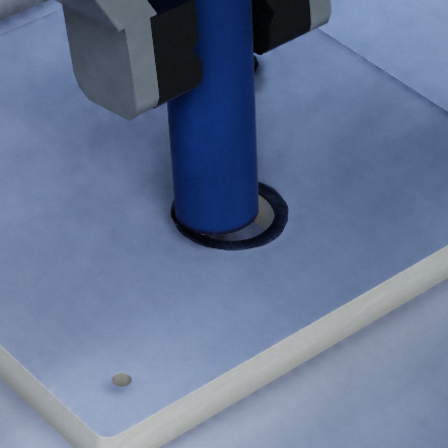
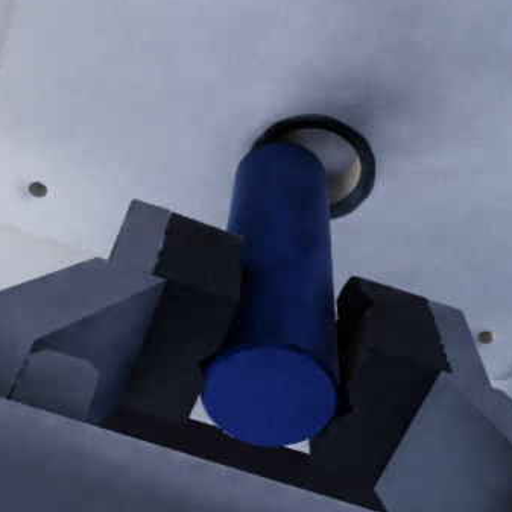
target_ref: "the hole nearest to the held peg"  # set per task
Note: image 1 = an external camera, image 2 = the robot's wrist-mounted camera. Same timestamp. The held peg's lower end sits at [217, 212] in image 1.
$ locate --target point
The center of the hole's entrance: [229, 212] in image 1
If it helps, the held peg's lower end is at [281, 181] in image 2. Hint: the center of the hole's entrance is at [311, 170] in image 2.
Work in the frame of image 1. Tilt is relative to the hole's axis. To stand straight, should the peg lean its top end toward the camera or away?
toward

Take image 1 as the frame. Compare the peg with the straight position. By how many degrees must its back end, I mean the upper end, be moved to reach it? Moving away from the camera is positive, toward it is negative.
-3°

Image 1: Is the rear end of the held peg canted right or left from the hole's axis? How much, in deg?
4 degrees left

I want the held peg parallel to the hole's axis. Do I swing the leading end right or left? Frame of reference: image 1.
Left

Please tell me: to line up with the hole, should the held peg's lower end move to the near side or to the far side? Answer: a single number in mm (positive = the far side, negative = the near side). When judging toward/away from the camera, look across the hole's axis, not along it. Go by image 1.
4.5

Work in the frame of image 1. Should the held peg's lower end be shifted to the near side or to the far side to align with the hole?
Far side
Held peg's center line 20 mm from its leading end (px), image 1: [212, 121]
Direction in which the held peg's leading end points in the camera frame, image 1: [0.05, 0.74, 0.67]
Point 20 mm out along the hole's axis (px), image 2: [310, 244]
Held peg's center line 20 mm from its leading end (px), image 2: [277, 249]
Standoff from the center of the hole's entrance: 3.5 mm
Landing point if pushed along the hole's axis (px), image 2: [281, 170]
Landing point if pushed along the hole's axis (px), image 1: [216, 226]
